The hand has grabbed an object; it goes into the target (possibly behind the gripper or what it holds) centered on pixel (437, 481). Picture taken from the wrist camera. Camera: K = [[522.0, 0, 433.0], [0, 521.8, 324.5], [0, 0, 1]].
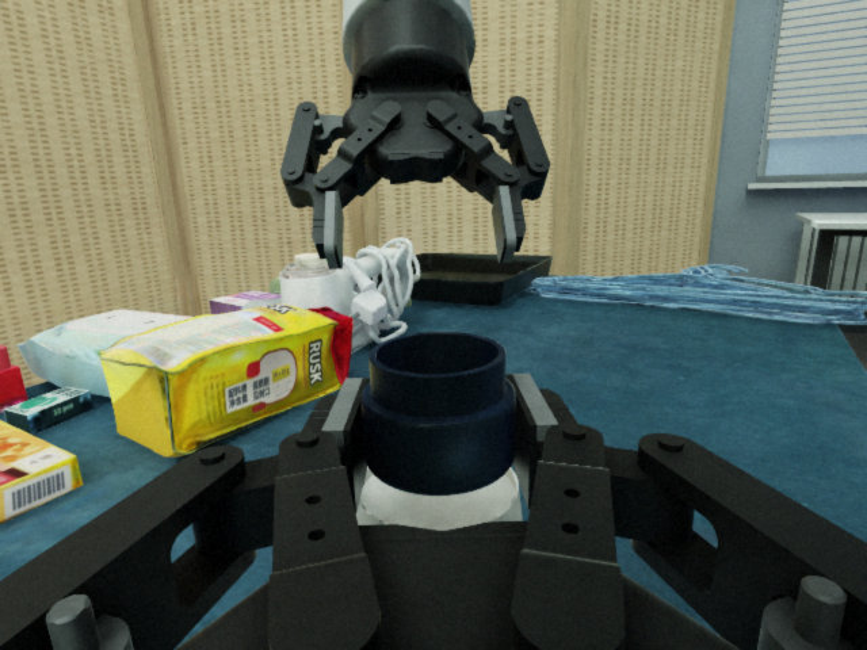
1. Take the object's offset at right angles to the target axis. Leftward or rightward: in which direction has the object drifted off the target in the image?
Rightward
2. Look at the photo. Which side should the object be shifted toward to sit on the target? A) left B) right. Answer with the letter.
A
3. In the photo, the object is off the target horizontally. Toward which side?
The right side
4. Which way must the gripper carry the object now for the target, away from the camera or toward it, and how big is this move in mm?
Away from the camera, 21.1 mm.
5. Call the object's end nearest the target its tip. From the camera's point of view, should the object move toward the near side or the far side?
Toward the far side.
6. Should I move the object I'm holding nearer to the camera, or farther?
I should move it farther.
